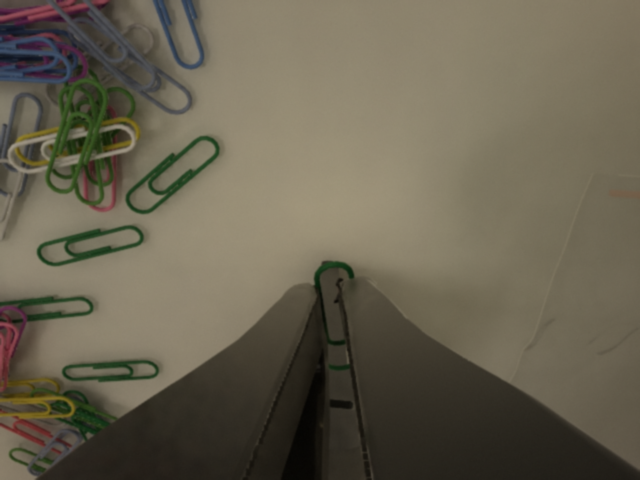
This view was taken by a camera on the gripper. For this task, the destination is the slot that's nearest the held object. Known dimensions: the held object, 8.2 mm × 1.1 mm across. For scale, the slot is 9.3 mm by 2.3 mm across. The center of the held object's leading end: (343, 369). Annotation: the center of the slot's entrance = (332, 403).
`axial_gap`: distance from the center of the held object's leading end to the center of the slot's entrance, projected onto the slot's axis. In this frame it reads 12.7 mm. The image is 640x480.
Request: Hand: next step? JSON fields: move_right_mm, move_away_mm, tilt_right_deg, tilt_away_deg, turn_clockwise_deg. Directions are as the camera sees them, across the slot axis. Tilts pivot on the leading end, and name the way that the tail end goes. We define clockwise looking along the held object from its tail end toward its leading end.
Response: {"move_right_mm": -0.9, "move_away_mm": 1.6, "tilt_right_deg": 12, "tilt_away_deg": 11, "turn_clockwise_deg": 8}
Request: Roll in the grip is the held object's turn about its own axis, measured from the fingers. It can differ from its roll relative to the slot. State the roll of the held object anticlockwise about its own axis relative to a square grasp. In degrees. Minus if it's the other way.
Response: 6
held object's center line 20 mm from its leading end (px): (334, 306)
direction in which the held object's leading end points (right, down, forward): [0.11, 0.71, 0.69]
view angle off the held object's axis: 34 degrees
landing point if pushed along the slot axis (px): (334, 410)
